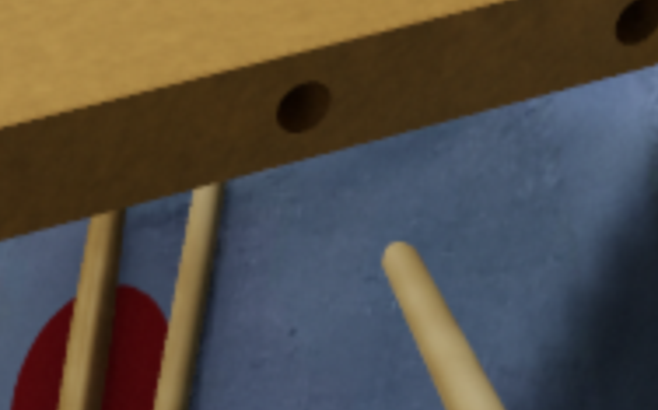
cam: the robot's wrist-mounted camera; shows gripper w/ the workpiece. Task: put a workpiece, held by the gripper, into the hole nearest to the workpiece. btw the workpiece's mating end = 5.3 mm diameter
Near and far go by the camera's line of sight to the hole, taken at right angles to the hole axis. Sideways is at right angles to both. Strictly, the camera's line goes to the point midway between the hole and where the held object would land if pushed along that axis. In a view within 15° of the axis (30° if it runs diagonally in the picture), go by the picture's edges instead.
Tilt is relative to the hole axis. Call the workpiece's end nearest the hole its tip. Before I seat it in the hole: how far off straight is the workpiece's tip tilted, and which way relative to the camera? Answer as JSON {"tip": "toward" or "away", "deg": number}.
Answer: {"tip": "away", "deg": 15}

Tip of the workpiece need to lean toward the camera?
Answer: Yes

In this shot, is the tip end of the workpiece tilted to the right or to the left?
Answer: It's tilted to the right.

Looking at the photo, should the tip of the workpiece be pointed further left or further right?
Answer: It should be pointed further left.

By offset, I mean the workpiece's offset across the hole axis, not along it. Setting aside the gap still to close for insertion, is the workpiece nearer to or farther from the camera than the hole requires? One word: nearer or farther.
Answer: nearer

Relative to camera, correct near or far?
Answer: Far

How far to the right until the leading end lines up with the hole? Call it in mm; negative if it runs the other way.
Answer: 1.7

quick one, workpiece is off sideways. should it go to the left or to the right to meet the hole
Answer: to the right
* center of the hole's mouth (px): (303, 107)
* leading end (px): (397, 253)
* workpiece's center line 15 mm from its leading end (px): (435, 330)
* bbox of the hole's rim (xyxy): [276, 81, 330, 133]
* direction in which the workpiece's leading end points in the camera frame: [-0.17, -0.59, 0.79]
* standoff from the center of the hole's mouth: 30.8 mm
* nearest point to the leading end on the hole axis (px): (428, 266)
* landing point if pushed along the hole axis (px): (272, 92)
